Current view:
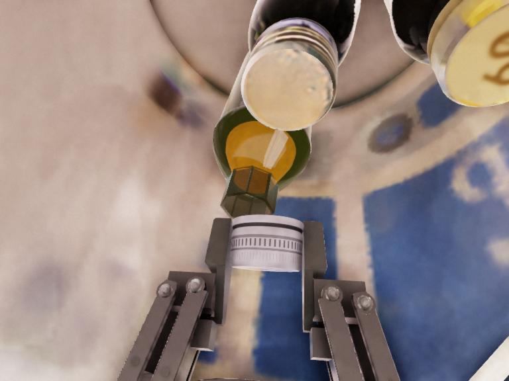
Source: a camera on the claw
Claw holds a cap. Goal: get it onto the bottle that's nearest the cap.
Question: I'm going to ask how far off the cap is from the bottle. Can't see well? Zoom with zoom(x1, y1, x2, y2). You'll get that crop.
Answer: zoom(190, 150, 380, 340)
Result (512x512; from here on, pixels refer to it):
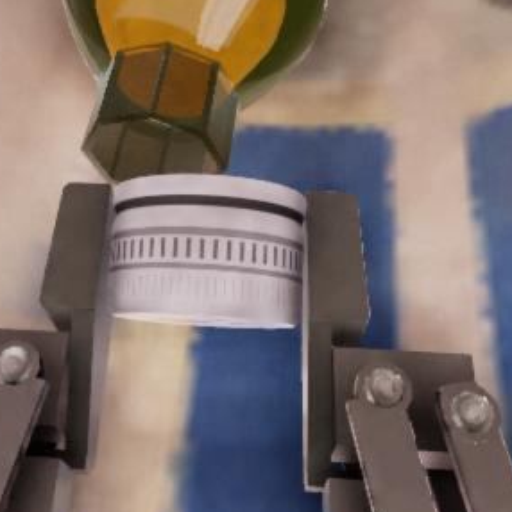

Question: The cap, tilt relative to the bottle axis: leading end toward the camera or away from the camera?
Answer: toward

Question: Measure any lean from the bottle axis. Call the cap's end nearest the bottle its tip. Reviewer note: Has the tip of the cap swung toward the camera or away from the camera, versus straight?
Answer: The tip has swung 20° toward the camera.

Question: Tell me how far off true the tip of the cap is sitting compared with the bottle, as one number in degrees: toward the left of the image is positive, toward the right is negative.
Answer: 8°
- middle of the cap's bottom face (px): (209, 197)
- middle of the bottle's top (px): (153, 159)
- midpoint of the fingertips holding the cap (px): (209, 215)
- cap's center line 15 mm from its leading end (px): (204, 296)
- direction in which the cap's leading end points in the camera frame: [0.06, -0.95, 0.32]
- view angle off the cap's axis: 78 degrees
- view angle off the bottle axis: 56 degrees
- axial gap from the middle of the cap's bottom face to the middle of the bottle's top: 0.54 cm
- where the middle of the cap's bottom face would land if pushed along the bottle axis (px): (214, 168)
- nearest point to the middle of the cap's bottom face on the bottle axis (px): (146, 187)
